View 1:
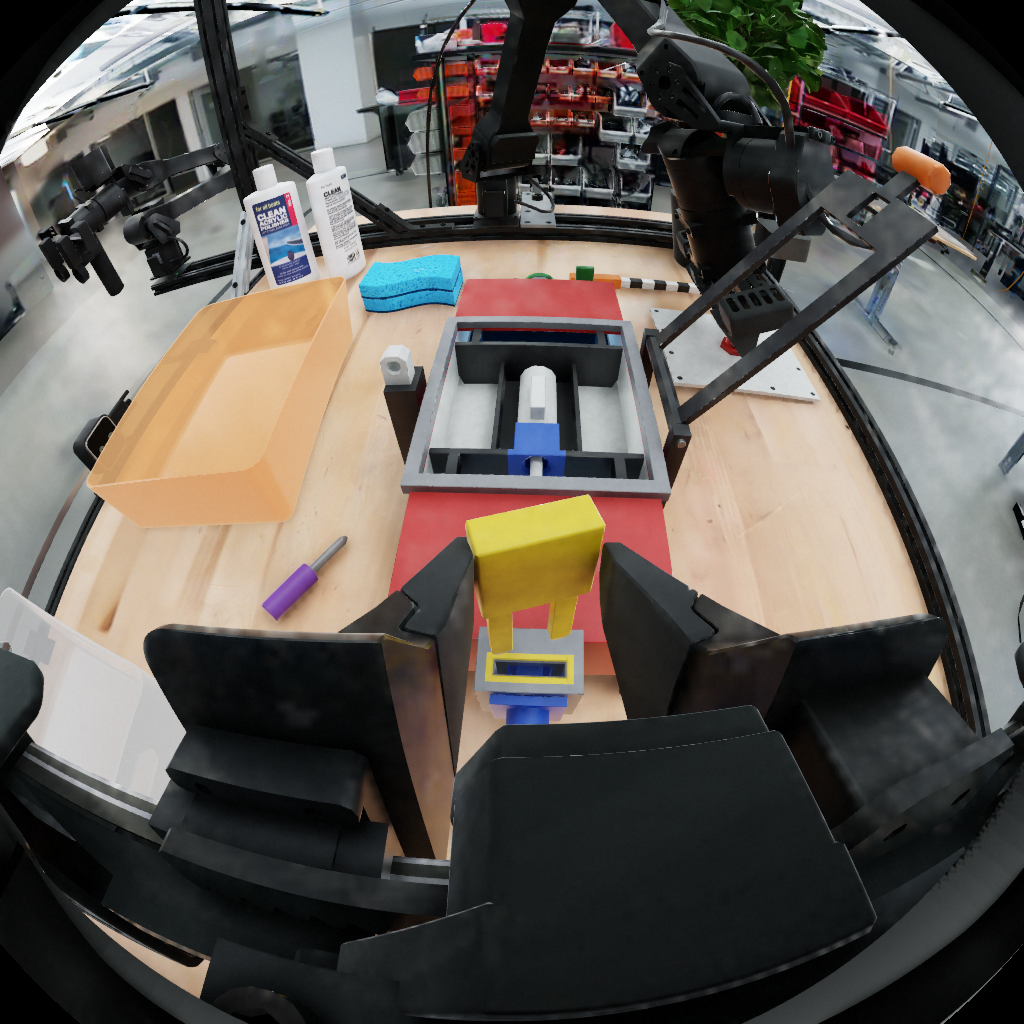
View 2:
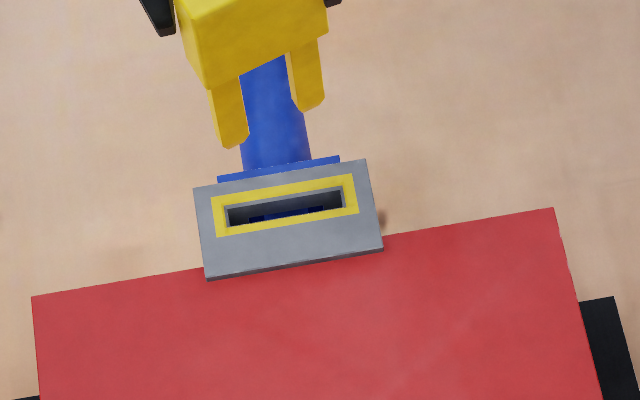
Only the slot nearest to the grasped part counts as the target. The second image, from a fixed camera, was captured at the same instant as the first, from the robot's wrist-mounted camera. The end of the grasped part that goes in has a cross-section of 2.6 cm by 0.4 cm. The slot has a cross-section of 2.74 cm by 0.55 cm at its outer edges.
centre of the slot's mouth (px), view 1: (529, 668)
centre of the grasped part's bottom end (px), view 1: (530, 644)
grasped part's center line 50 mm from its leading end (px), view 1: (534, 552)
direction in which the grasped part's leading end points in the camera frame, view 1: [0.01, 0.67, 0.74]
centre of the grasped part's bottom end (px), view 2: (272, 125)
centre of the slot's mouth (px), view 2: (284, 205)
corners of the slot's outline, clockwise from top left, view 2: (223, 204), (341, 184), (345, 206), (226, 226)
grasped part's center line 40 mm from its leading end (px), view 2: (255, 26)
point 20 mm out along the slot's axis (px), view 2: (275, 153)
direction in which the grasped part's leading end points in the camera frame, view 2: [0.07, 0.49, 0.87]
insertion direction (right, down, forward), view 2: [0.09, 0.60, 0.80]
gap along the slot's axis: 30.0 mm
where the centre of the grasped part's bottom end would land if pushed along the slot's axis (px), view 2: (285, 204)
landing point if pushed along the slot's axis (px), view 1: (529, 668)
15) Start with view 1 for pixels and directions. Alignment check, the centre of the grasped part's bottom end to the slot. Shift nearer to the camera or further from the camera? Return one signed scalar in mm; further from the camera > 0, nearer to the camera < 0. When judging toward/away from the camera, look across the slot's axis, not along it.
0.3
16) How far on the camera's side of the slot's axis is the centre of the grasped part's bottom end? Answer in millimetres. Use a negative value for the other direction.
0.3
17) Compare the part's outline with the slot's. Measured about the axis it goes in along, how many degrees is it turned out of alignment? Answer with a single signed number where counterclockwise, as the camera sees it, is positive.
+19 degrees
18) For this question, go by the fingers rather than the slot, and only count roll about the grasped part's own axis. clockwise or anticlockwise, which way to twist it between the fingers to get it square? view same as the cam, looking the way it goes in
clockwise
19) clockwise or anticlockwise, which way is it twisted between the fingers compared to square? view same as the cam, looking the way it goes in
anticlockwise
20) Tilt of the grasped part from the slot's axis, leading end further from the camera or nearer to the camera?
nearer
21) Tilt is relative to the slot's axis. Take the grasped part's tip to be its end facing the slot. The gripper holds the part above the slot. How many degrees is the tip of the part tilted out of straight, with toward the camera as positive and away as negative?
+7°
